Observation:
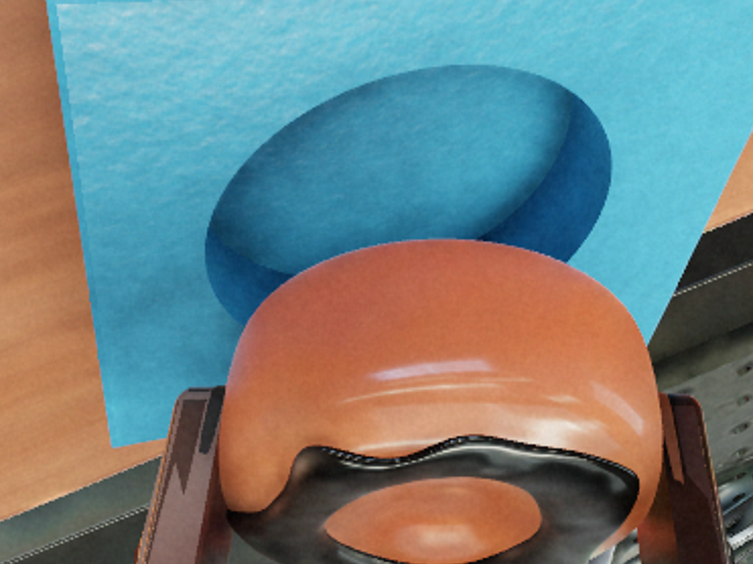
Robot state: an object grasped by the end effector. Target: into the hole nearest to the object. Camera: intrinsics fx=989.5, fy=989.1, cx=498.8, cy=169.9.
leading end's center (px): (443, 359)
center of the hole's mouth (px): (420, 228)
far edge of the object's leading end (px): (476, 454)
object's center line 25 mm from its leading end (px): (441, 522)
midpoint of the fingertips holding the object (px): (443, 394)
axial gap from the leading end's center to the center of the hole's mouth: 14.4 mm
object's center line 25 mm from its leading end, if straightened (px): (499, 514)
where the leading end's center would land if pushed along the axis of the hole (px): (417, 284)
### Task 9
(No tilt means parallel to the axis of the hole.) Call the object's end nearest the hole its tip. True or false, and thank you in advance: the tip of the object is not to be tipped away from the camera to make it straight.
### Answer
True
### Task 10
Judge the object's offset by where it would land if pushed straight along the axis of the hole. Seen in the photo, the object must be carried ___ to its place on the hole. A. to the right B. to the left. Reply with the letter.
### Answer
A
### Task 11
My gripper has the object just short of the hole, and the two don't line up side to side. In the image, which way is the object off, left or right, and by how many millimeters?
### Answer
Left, 3.4 mm
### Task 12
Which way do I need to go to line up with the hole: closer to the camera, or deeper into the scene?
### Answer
Closer to the camera.
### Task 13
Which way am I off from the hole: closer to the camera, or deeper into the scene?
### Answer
Deeper into the scene.
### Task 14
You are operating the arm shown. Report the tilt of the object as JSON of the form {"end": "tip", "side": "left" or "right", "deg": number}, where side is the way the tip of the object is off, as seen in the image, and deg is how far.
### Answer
{"end": "tip", "side": "right", "deg": 17}
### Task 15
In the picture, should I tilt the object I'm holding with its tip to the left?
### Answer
Yes
